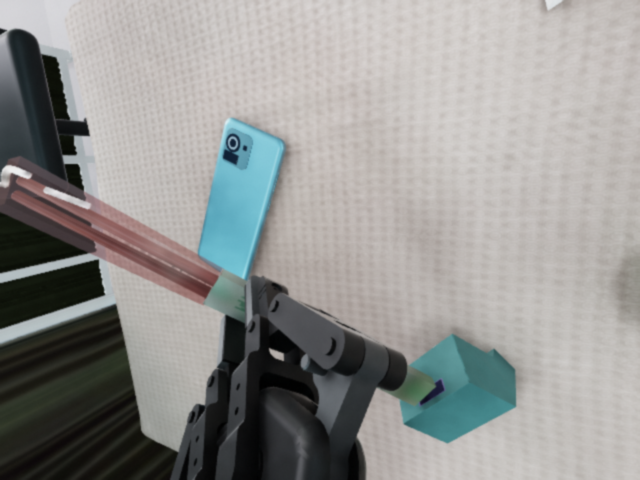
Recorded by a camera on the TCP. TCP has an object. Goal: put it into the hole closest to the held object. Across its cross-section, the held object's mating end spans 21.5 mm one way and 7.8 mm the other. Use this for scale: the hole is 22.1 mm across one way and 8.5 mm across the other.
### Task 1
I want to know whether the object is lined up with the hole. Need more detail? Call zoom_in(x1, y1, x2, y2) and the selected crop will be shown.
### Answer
zoom_in(400, 340, 500, 440)
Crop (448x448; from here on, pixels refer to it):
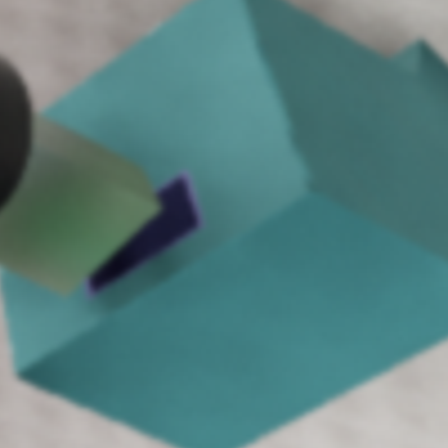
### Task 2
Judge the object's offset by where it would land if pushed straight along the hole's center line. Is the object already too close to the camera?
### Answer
No
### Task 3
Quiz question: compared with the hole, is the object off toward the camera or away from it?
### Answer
Away from it
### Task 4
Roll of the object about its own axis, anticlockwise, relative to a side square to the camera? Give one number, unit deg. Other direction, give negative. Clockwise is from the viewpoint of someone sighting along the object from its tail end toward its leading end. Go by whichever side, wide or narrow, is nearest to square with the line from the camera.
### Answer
-34
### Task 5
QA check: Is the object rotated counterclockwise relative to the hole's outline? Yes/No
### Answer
Yes
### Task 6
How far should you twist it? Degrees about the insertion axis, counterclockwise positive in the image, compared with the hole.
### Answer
-11
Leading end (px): (104, 232)
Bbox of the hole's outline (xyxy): [80, 174, 199, 294]
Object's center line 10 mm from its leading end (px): (55, 208)
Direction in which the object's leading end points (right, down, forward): [0.82, 0.49, 0.29]
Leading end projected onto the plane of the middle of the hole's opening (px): (126, 243)
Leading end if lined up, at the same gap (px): (116, 224)
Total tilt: 1°
